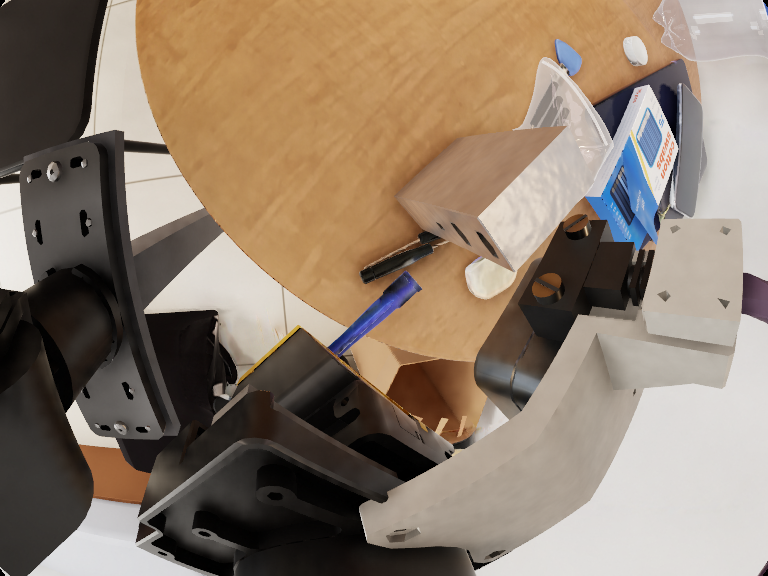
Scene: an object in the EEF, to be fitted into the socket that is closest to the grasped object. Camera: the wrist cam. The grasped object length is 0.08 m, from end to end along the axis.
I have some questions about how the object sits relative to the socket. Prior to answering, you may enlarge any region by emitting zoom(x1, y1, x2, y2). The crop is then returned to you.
zoom(330, 190, 520, 380)
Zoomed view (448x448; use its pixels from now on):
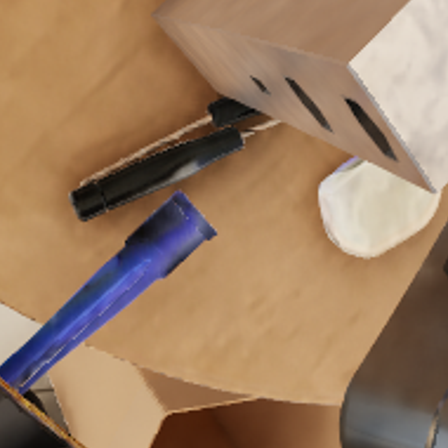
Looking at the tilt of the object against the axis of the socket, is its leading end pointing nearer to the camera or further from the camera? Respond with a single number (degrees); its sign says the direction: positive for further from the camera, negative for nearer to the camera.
1
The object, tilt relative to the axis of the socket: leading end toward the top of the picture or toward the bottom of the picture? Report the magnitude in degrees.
Down, 2°
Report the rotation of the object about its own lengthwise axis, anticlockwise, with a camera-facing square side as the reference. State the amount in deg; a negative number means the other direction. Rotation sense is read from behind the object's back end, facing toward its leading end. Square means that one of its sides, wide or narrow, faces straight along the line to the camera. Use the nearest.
-28
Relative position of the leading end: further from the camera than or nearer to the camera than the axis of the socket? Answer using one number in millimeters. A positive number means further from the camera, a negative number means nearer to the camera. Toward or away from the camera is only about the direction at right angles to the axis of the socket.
7.2
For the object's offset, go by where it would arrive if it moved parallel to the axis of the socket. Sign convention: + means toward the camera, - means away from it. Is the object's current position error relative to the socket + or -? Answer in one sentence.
The error is -.
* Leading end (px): (198, 211)
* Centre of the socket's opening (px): (309, 104)
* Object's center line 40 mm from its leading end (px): (41, 354)
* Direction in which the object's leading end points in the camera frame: [0.74, -0.68, -0.03]
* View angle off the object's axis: 87°
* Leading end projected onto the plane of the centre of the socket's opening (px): (301, 109)
